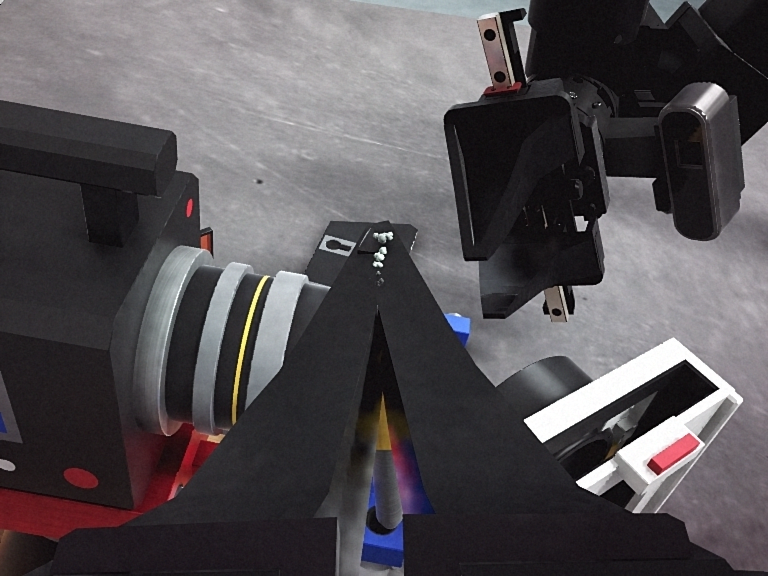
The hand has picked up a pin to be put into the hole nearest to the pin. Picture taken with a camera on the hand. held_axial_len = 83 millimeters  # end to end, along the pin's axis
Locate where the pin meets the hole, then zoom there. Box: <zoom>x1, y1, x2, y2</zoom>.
<zoom>310, 376, 510, 576</zoom>
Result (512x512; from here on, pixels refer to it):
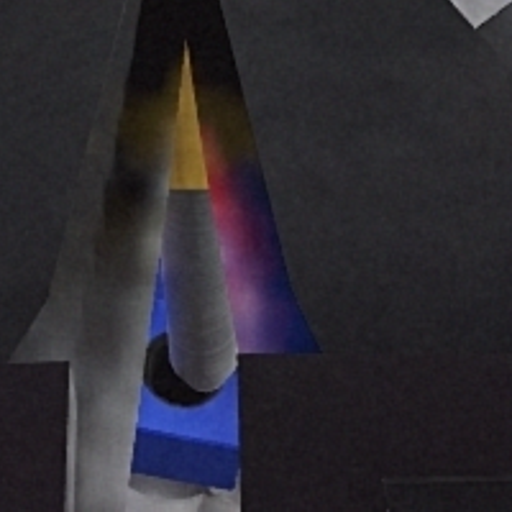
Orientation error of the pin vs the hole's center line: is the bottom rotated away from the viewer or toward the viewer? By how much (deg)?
Away, 9 degrees
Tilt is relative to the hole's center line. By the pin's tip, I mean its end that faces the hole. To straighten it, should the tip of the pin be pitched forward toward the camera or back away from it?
The tip should be pitched forward toward the camera.
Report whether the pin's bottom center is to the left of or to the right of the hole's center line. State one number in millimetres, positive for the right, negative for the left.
2.4
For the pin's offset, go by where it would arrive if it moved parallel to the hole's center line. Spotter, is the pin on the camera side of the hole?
Yes
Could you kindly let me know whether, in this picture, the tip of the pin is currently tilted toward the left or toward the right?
The tip is tilted toward the right.
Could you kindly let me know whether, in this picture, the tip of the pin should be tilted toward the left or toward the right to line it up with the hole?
The tip should be tilted toward the left.
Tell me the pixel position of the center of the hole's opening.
(182, 368)
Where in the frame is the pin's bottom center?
(205, 373)
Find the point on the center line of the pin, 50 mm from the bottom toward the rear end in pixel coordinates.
(190, 119)
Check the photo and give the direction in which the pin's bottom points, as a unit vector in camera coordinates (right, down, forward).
[0.03, 0.65, 0.76]
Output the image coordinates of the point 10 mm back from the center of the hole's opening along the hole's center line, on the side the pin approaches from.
(195, 319)
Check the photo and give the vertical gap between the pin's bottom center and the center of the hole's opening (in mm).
12.0 mm
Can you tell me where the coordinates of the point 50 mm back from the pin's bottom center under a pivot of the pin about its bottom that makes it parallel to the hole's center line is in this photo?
(289, 64)
